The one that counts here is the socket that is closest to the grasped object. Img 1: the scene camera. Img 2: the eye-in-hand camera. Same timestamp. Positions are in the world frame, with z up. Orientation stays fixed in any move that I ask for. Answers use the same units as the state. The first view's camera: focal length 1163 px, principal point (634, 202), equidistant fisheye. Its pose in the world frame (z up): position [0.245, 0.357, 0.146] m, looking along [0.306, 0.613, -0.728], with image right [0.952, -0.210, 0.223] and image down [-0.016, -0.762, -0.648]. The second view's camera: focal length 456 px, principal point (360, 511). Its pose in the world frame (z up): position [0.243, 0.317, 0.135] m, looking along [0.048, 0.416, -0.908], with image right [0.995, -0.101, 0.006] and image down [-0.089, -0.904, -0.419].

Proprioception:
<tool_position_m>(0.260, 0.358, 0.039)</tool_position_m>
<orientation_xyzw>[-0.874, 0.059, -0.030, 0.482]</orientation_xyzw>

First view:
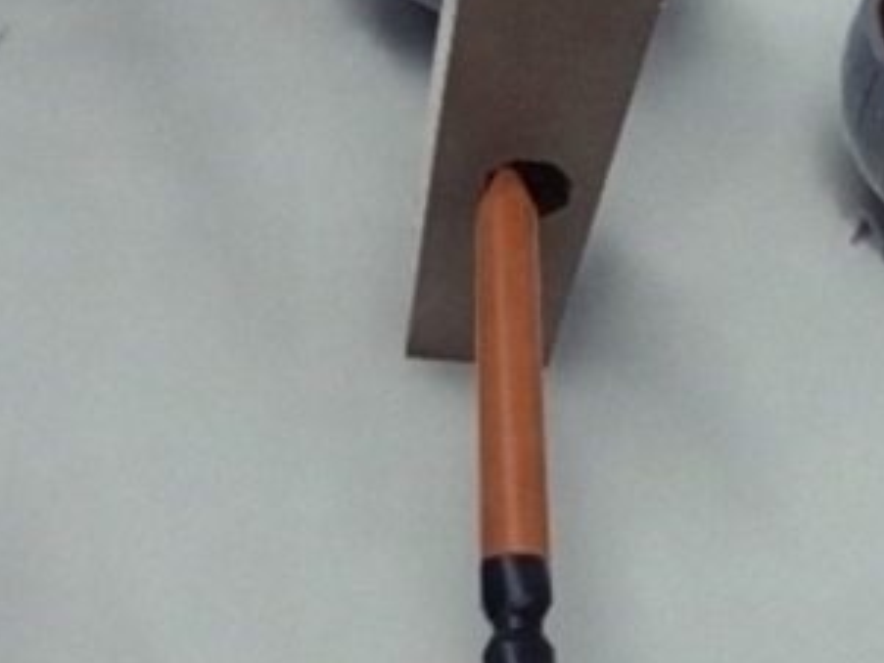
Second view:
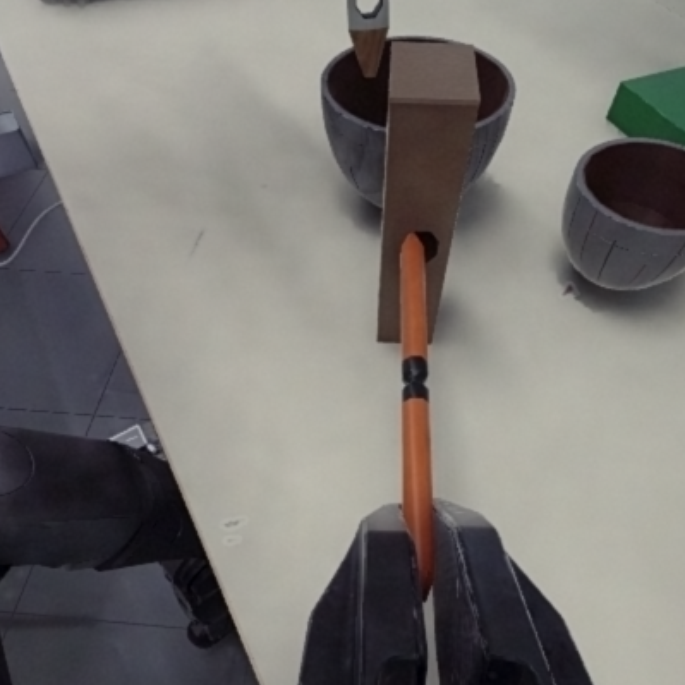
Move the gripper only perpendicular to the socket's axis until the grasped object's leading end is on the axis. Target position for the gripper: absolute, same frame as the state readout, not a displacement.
(0.263, 0.358, 0.034)
